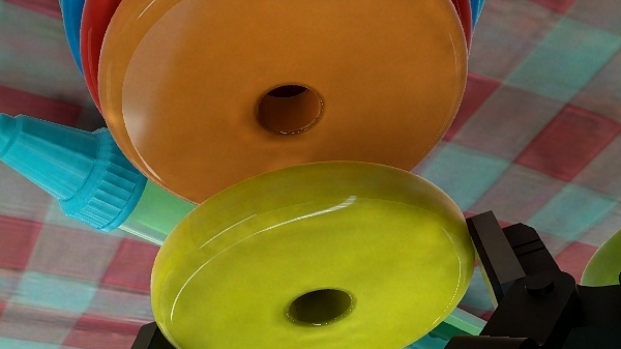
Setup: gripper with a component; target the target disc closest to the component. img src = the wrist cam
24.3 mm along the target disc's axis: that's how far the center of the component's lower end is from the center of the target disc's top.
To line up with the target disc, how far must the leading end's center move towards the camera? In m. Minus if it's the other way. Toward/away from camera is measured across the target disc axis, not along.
+0.0273
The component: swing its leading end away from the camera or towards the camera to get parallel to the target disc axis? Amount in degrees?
Away, 1°
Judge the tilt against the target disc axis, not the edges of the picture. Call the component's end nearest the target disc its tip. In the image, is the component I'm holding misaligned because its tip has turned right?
No
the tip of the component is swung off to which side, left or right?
left
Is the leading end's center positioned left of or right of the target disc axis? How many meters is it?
Right, 0.0001 m
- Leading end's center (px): (310, 259)
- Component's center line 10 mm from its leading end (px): (317, 293)
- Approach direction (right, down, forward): [-0.12, -0.75, 0.65]
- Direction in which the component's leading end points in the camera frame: [-0.17, -0.75, 0.64]
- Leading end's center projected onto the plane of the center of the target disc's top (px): (300, 184)
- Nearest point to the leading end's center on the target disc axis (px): (300, 186)
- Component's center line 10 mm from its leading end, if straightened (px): (315, 293)
